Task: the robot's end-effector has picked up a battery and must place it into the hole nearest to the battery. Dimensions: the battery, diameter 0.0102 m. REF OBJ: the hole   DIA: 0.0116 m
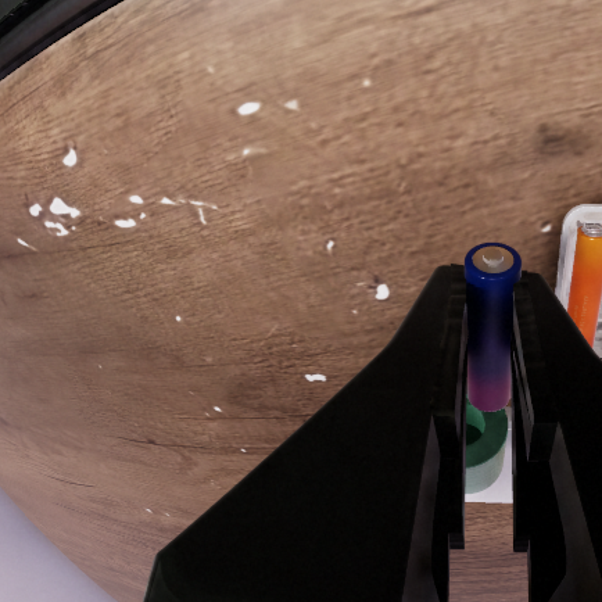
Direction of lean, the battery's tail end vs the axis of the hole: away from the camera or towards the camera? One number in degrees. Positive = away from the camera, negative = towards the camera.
+12

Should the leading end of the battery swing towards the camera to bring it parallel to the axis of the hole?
No

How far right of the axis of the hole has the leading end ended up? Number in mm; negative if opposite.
+7.0

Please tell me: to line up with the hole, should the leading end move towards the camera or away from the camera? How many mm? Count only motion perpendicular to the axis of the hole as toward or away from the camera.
3.7 mm towards

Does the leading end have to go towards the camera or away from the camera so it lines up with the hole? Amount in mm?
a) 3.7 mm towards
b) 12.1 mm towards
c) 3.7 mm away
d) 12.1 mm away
a

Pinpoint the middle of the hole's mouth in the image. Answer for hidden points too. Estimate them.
[461, 424]

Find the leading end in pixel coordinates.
[488, 395]

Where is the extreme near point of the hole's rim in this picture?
[462, 446]

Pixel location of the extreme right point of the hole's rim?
[484, 423]

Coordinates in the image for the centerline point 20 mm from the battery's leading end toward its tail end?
[490, 343]

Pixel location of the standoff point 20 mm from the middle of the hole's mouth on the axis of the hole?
[457, 396]

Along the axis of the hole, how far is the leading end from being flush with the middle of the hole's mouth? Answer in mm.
10.2 mm

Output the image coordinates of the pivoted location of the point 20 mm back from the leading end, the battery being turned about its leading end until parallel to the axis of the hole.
[489, 360]

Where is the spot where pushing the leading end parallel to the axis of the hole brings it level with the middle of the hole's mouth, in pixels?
[488, 409]
